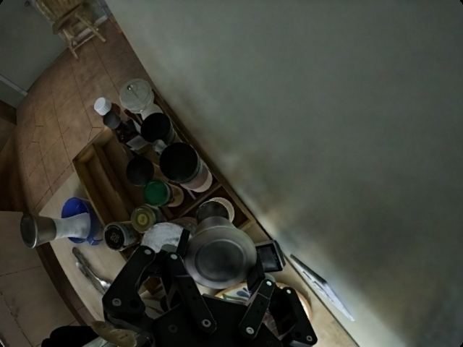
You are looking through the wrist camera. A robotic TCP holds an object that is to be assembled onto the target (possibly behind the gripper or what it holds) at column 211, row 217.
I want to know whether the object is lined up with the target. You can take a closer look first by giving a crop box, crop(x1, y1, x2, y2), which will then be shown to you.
crop(170, 170, 290, 290)
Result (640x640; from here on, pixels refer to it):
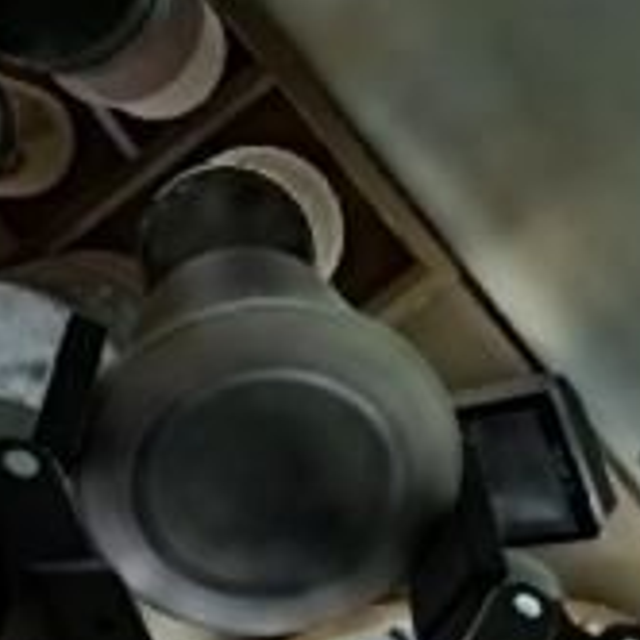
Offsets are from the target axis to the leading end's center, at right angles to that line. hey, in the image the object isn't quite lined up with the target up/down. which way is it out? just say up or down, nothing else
down
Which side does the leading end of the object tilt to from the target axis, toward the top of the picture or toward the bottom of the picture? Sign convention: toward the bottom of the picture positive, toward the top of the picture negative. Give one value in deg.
-13
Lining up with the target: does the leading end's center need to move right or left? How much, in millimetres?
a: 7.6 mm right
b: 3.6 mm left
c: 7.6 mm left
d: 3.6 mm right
c
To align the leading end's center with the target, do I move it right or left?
Left
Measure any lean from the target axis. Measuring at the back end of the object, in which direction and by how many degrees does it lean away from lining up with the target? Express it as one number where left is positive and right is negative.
-8°
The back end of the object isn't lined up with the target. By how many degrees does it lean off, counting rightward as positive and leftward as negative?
+8°
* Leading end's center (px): (244, 351)
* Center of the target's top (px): (223, 256)
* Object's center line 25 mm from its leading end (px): (252, 398)
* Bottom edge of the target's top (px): (223, 343)
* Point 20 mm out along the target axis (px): (215, 262)
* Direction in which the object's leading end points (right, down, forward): [-0.14, -0.07, 0.99]
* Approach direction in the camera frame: [-0.01, 0.16, 0.99]
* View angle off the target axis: 7°
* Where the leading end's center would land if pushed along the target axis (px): (253, 330)
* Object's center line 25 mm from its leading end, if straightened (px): (234, 371)
